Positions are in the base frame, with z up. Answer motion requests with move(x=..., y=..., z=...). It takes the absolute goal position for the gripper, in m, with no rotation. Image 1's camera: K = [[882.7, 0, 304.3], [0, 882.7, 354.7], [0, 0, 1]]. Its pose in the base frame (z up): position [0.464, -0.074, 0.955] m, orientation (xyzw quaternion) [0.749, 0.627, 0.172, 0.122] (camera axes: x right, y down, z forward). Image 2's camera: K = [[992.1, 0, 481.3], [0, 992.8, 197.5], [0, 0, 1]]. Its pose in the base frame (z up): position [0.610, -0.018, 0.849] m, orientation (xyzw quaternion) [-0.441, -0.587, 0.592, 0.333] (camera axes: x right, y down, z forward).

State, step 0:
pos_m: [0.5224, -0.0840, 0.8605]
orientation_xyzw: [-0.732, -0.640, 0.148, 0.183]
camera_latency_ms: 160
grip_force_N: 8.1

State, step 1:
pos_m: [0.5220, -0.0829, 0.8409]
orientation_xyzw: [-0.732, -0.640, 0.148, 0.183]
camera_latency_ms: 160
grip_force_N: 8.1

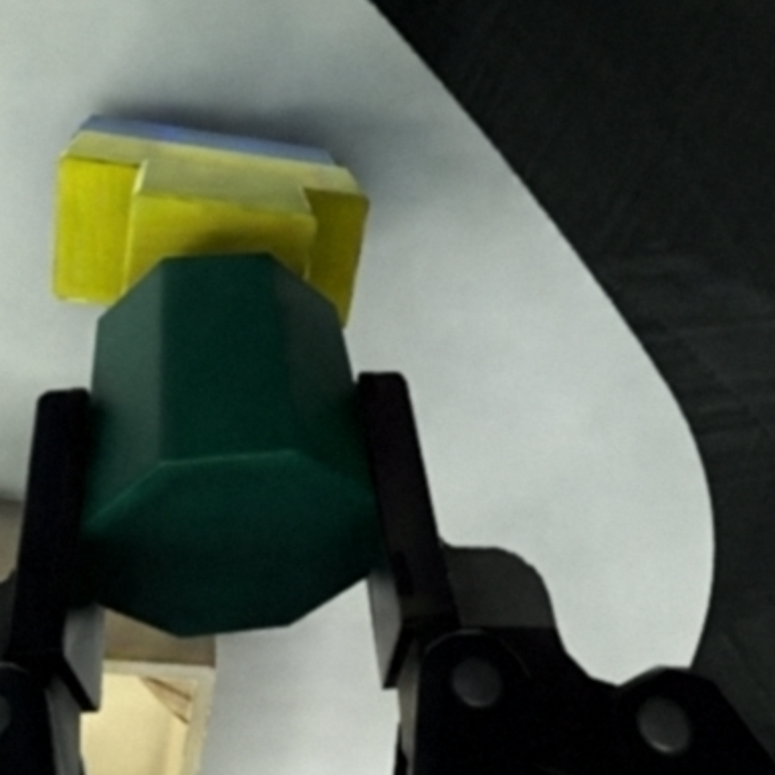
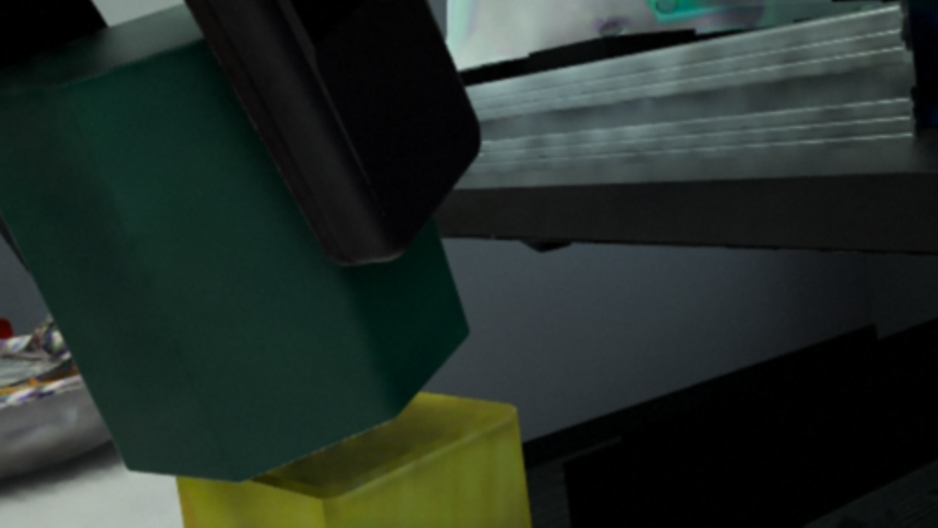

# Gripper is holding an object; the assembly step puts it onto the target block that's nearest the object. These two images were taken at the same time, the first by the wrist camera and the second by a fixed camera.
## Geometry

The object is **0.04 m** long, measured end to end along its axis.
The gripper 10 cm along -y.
move(x=0.5220, y=-0.1829, z=0.8409)

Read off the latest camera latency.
160 ms
